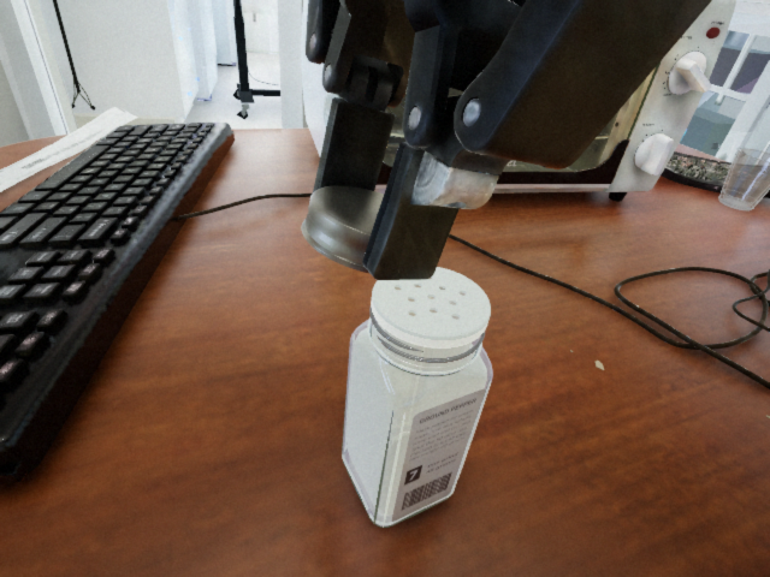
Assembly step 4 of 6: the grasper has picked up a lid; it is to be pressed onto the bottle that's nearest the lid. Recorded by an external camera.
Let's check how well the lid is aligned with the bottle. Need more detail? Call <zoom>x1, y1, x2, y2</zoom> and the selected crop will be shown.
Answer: <zoom>150, 80, 560, 490</zoom>
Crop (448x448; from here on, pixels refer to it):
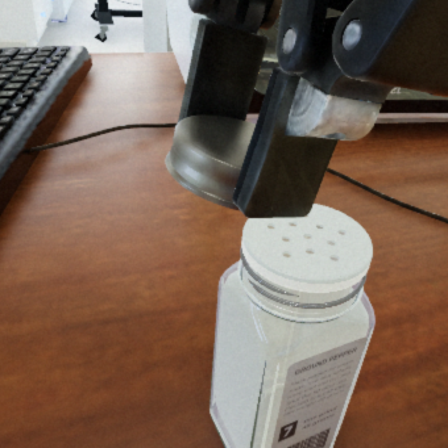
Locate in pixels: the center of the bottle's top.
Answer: [308, 236]
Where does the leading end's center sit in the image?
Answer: [237, 177]
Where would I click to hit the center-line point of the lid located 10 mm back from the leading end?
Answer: [245, 148]
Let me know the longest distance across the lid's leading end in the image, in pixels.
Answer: 146
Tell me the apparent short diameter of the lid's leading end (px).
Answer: 58
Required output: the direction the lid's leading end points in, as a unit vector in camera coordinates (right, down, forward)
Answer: [-0.28, 0.84, 0.47]
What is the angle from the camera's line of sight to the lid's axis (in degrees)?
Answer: 67
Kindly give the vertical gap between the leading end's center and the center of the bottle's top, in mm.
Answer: 10.7
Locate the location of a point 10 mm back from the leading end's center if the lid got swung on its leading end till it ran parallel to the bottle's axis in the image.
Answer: [239, 148]
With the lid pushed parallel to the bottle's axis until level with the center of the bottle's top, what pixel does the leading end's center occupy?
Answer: [234, 206]
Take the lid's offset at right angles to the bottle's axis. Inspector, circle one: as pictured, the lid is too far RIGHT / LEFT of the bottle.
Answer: Left
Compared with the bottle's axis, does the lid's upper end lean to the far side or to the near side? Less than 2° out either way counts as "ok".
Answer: Far side
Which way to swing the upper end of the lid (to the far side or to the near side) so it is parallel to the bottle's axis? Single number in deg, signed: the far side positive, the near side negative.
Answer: -7
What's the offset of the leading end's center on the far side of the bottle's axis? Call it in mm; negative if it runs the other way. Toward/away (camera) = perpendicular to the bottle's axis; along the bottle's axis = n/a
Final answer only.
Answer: +10.9
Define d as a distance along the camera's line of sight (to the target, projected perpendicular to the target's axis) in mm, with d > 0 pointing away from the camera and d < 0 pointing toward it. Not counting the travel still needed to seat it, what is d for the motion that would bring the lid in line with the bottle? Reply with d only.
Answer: -10.9
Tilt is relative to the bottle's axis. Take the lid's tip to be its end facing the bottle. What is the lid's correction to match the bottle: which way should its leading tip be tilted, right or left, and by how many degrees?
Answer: Right, 10 degrees
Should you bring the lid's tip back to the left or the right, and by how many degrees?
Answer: The right, 10°
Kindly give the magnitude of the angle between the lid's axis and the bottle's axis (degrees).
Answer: 12
